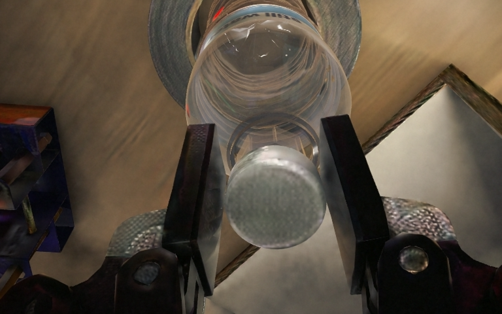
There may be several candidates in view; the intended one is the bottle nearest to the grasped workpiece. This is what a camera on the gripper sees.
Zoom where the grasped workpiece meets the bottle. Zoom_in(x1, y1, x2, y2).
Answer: zoom_in(200, 130, 330, 260)
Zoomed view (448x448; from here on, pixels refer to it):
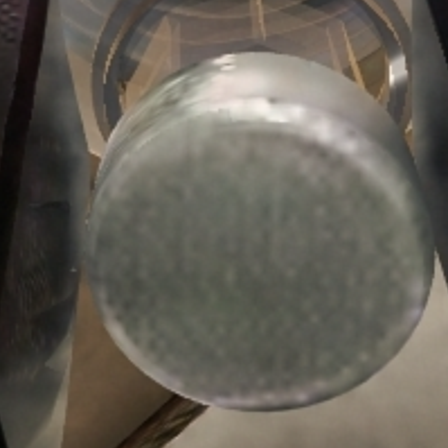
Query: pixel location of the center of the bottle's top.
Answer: (250, 140)
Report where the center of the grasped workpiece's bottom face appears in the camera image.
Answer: (257, 205)
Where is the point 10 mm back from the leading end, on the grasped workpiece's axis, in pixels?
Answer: (262, 271)
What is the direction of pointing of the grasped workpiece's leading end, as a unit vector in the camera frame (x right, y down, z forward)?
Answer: [0.01, -0.42, 0.91]
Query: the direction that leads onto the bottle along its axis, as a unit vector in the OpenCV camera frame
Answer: [-0.01, -0.51, 0.86]
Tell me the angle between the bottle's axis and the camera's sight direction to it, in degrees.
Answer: 33 deg
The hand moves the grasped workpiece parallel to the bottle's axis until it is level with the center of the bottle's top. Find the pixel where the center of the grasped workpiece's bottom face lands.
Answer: (251, 143)
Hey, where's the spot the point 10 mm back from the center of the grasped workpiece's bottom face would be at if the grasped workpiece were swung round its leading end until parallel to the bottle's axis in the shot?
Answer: (264, 284)
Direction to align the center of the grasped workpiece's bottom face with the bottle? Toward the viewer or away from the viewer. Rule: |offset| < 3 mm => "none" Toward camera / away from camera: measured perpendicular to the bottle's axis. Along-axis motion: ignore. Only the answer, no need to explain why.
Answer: none
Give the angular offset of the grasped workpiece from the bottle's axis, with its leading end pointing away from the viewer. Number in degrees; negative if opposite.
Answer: 6
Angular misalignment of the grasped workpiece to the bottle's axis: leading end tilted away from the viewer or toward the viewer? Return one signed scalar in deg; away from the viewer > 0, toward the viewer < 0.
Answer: 6
